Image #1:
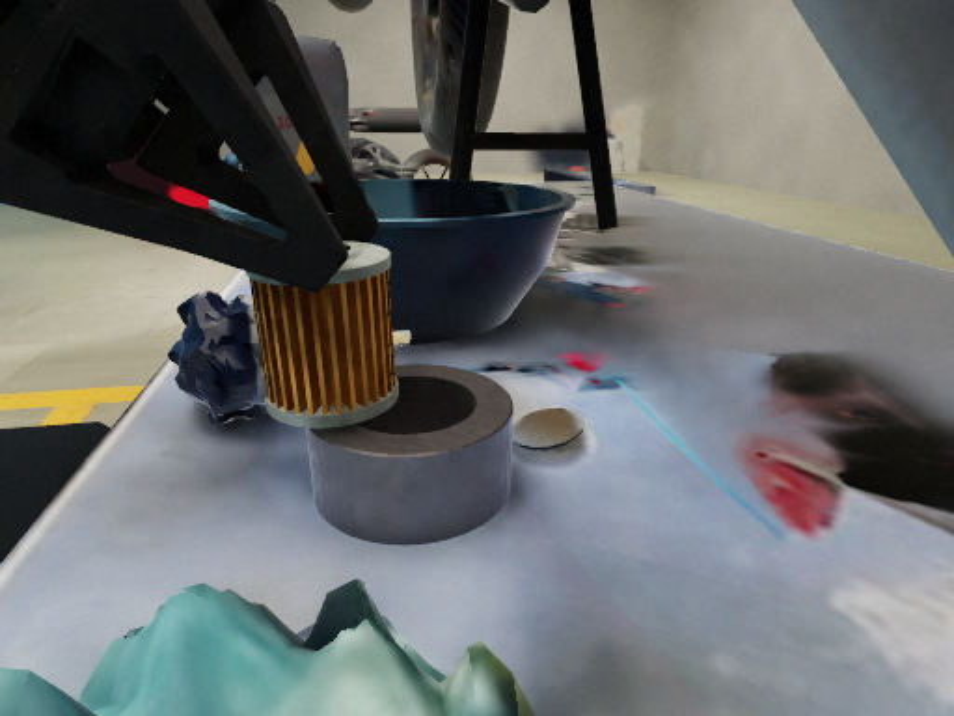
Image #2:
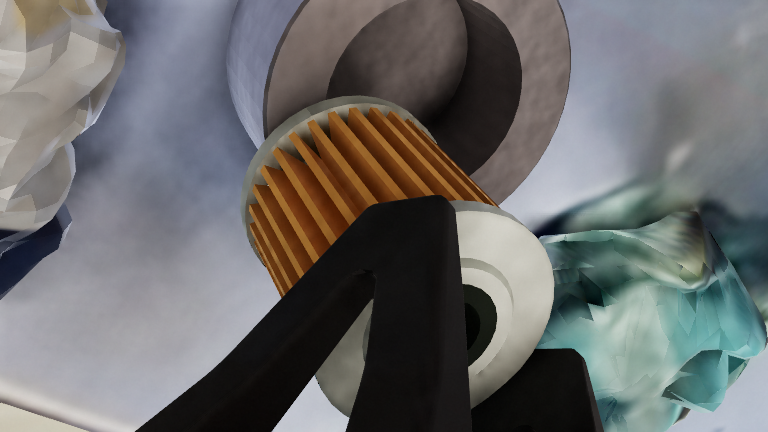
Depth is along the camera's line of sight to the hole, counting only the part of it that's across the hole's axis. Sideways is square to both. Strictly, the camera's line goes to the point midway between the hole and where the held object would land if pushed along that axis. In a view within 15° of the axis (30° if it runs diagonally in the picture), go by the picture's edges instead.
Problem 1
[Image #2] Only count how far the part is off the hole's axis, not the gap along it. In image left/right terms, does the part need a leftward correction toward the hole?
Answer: No
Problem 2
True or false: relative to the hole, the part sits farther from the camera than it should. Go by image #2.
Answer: True
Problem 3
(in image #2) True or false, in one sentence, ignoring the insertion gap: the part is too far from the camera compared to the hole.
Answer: True, it is too far from the camera.
